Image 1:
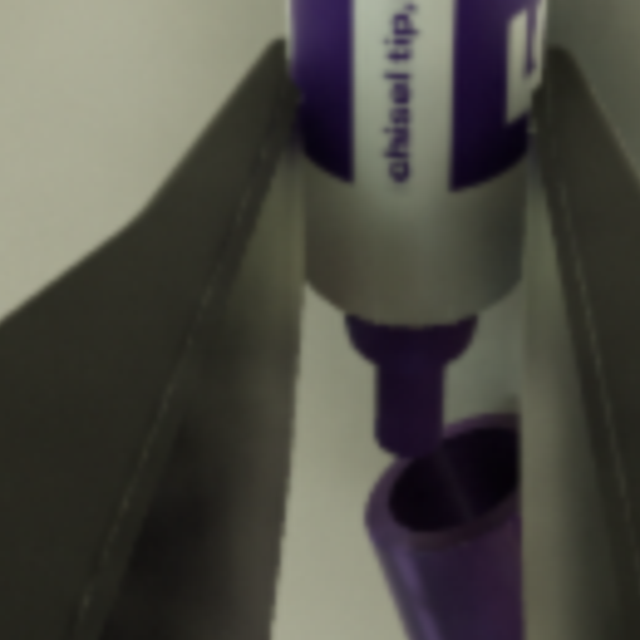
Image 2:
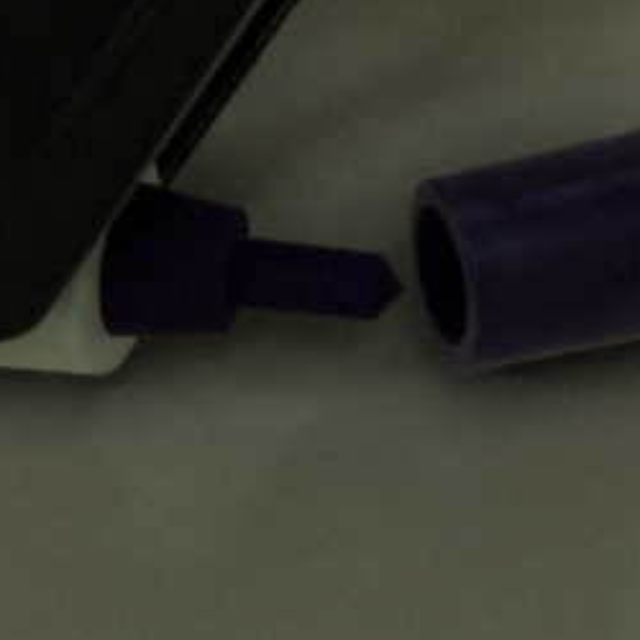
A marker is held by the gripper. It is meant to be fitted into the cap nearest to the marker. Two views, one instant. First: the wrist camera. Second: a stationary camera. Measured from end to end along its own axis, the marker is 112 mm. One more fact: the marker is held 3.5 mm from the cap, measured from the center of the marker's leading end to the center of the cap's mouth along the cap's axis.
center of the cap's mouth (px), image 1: (459, 478)
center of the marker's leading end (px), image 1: (408, 453)
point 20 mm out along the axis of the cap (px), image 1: (355, 248)
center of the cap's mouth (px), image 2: (439, 275)
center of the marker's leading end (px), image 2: (405, 290)
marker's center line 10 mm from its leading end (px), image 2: (263, 274)
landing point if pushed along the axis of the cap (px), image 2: (451, 280)
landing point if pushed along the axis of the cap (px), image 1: (427, 492)
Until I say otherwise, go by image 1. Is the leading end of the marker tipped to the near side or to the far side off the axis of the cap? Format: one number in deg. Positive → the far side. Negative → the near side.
18
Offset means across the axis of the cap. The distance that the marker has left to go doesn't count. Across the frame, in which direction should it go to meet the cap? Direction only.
right
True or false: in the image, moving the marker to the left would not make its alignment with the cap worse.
False
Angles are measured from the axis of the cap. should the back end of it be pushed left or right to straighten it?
left
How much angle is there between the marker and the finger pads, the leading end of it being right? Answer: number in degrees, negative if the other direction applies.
0
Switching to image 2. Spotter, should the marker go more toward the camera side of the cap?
No
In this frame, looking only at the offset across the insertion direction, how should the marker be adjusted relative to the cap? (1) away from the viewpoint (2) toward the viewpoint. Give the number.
1
